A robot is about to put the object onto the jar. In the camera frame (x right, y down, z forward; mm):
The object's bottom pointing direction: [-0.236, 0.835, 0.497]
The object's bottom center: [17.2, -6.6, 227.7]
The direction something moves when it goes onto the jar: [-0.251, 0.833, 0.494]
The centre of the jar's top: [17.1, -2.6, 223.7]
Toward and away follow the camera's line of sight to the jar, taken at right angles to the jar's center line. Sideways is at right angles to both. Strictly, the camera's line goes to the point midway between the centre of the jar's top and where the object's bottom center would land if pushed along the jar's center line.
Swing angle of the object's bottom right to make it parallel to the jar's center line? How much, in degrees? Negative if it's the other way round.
-1
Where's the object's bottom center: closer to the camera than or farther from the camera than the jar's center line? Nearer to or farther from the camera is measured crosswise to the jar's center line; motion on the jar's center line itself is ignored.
Farther
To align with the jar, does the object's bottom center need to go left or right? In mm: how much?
1.4 mm right
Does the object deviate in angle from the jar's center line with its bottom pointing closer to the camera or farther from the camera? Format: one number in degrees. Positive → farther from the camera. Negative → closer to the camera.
0
